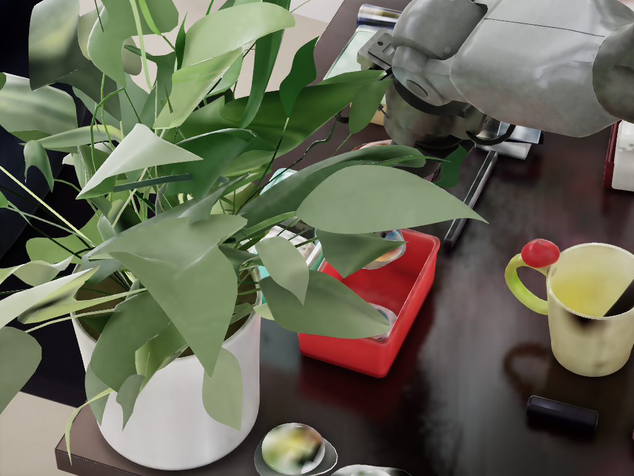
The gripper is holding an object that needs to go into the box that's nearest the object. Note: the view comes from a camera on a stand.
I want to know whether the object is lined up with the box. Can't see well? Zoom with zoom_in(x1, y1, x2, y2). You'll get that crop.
zoom_in(180, 70, 530, 420)
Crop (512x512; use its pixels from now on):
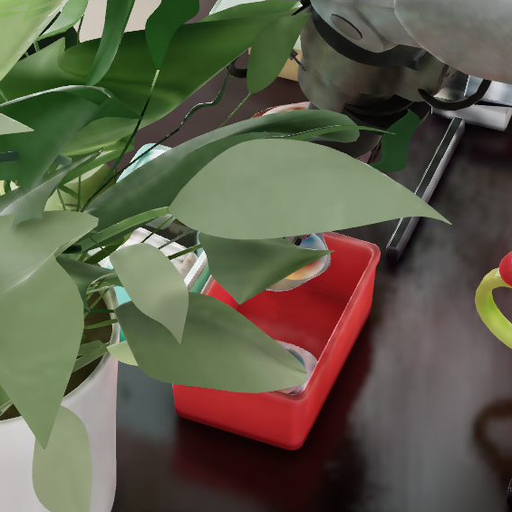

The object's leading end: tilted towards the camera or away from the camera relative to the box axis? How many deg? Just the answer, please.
5° away

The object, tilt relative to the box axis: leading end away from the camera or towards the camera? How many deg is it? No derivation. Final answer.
5° away

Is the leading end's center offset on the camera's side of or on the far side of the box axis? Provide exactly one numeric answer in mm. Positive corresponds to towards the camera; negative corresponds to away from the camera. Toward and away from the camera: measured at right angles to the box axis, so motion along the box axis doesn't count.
-38

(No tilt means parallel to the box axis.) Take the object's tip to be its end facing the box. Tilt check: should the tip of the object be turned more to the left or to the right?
right

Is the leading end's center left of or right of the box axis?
Right

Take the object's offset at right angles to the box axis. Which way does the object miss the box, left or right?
right
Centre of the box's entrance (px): (274, 301)
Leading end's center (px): (281, 251)
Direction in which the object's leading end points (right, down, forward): [-0.09, 0.63, 0.77]
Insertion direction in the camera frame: [0.01, 0.70, 0.72]
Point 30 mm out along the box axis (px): (274, 269)
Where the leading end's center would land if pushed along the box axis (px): (281, 258)
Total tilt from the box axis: 8°
